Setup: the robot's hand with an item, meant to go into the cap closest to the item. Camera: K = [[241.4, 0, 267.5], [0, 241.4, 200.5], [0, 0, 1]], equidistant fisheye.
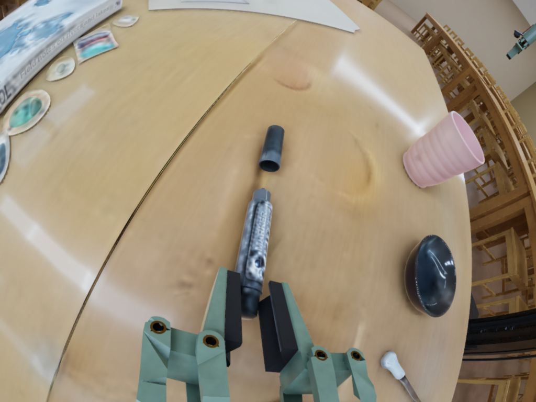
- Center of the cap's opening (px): (269, 166)
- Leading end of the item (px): (263, 188)
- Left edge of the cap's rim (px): (260, 164)
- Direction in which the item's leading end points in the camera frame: [0.10, -0.75, 0.65]
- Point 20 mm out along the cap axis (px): (265, 185)
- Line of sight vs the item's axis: 46°
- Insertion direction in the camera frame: [0.15, -0.88, 0.44]
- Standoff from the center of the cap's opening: 22 mm
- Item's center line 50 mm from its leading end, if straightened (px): (252, 246)
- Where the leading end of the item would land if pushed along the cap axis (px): (267, 167)
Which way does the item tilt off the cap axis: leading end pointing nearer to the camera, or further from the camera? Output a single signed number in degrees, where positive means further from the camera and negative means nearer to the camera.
15
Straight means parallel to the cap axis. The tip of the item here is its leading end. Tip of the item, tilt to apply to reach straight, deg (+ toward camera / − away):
15°
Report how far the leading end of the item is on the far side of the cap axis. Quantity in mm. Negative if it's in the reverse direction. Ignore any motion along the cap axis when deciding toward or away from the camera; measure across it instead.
2
